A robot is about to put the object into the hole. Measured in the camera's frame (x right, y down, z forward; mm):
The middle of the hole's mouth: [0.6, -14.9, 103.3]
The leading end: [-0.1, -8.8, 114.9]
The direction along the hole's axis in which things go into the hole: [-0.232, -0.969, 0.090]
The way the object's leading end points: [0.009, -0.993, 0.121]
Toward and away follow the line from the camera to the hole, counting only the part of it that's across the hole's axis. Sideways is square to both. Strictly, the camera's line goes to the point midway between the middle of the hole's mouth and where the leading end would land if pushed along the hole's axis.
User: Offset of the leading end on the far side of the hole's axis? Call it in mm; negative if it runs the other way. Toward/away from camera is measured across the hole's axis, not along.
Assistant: 11.9

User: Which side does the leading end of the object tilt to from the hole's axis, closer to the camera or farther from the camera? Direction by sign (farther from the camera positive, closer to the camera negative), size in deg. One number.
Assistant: 2

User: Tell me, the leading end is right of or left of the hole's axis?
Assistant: Left

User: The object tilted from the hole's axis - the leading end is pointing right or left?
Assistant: Right
